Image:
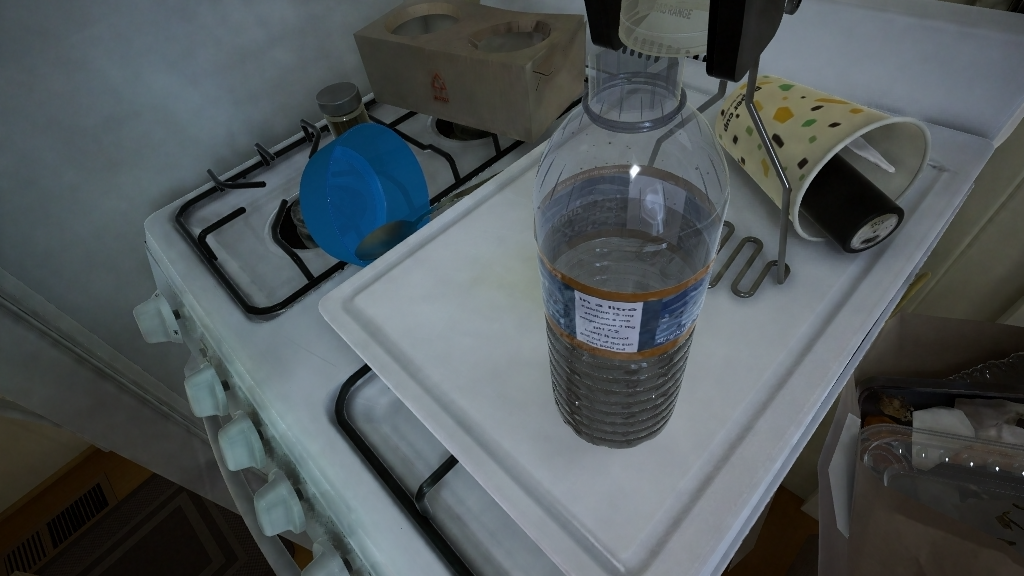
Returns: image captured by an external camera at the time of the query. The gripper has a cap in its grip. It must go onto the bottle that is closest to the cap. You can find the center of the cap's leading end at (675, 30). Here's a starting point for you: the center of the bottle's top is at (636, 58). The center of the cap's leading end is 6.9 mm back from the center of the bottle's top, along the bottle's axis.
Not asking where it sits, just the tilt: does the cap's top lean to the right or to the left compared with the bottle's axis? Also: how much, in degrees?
0°
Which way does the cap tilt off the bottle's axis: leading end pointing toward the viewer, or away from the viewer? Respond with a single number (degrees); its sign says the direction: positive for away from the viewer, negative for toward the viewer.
0
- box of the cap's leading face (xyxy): [618, 6, 736, 57]
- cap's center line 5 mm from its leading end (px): (678, 8)
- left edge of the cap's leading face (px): (618, 31)
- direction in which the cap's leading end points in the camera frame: [0.12, 0.63, 0.76]
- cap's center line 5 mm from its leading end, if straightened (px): (678, 8)
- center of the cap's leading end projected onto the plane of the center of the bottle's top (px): (672, 58)
